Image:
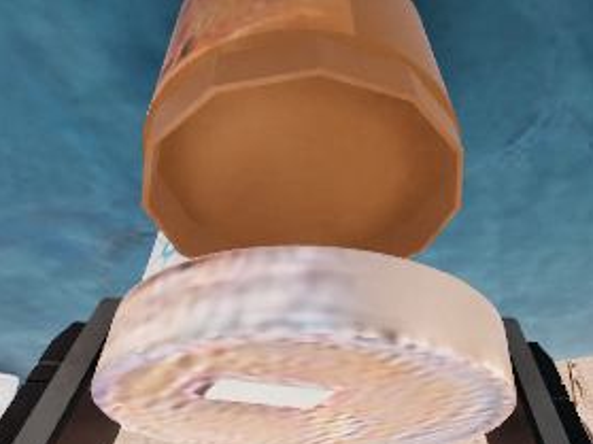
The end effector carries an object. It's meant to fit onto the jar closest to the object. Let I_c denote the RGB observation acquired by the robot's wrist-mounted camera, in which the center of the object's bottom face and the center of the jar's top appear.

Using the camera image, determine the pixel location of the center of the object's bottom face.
(316, 348)

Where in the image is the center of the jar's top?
(311, 207)

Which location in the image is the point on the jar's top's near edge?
(305, 67)

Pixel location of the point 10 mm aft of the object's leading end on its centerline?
(312, 394)

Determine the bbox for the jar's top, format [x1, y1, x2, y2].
[141, 68, 463, 288]

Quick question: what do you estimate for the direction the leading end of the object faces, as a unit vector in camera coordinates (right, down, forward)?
[-0.01, -0.76, 0.65]

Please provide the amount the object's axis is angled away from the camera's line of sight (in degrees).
68 deg

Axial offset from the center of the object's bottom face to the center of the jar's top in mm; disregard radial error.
28.8 mm

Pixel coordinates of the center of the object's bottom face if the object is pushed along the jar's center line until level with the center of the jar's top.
(312, 245)

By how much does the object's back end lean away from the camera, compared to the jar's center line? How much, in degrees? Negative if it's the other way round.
+1

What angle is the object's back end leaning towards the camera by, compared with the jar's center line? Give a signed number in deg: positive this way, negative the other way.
-1

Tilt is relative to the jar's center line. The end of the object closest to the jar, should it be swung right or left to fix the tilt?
It should be swung left.

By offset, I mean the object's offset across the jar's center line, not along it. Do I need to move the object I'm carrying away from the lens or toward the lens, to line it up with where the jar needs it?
I need to move it toward the lens.

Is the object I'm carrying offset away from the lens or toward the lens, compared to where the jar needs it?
It's offset away from the lens.
